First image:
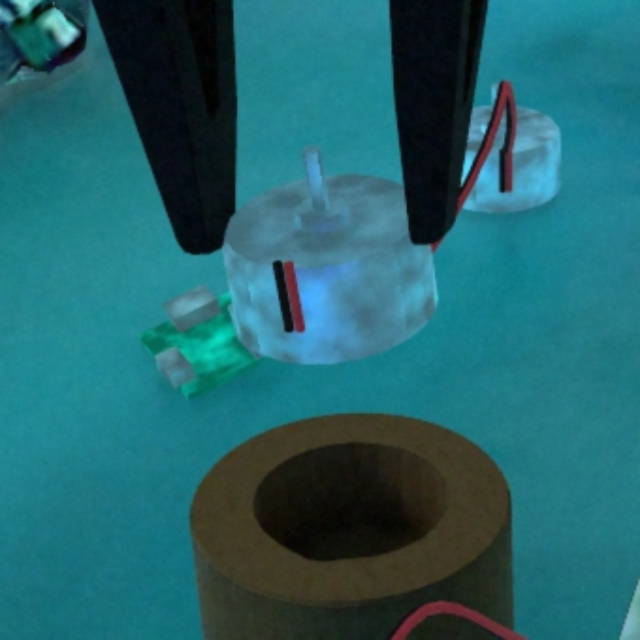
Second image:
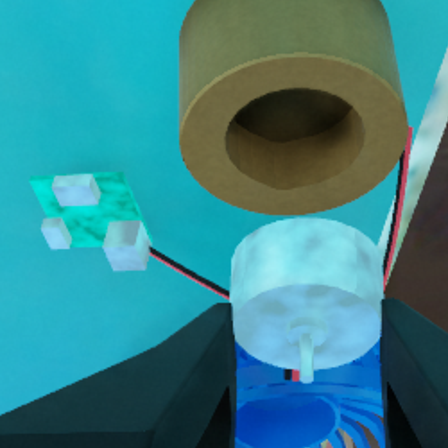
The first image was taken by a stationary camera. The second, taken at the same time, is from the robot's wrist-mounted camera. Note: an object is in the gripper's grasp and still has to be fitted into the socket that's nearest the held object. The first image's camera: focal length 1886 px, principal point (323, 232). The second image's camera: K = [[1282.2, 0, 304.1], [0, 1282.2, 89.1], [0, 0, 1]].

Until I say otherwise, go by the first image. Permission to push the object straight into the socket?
Not yet. Tilt the object's rear end 4.4° to the right, pivoting on its leading end. Then guide it straight in.
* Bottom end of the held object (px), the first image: (336, 308)
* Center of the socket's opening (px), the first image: (349, 499)
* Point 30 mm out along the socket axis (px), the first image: (334, 290)
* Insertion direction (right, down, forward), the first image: [0.06, 0.88, 0.46]
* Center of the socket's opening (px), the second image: (294, 141)
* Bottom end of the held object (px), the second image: (306, 265)
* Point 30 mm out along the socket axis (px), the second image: (307, 276)
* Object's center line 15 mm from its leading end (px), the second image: (306, 345)
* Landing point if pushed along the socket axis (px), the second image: (295, 142)
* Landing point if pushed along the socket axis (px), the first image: (350, 501)

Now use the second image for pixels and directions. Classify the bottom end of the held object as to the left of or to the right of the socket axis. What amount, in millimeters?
0.1 mm right
